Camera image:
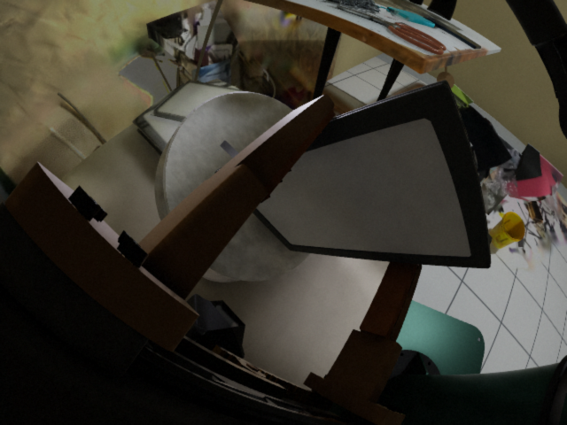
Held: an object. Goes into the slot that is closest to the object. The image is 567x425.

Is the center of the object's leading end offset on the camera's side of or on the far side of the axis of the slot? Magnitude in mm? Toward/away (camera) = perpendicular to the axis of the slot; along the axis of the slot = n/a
Camera's side, 11.8 mm

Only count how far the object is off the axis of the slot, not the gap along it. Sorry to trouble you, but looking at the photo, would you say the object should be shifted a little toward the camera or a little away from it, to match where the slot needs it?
away

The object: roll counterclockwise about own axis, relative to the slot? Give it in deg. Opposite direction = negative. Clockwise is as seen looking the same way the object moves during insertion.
-4

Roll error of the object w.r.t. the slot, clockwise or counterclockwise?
Clockwise

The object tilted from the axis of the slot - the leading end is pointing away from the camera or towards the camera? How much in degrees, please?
Towards, 1°

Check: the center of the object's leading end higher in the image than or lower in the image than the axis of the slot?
Lower

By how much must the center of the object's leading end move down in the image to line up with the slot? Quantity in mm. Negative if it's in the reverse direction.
-17.4
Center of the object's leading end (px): (256, 213)
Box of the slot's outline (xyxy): [219, 139, 300, 219]
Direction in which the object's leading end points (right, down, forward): [-0.60, 0.04, 0.80]
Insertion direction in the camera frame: [-0.59, 0.04, 0.81]
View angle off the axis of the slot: 33°
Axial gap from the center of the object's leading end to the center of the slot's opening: 5.0 mm
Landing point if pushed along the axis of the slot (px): (251, 213)
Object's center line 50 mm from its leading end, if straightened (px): (317, 208)
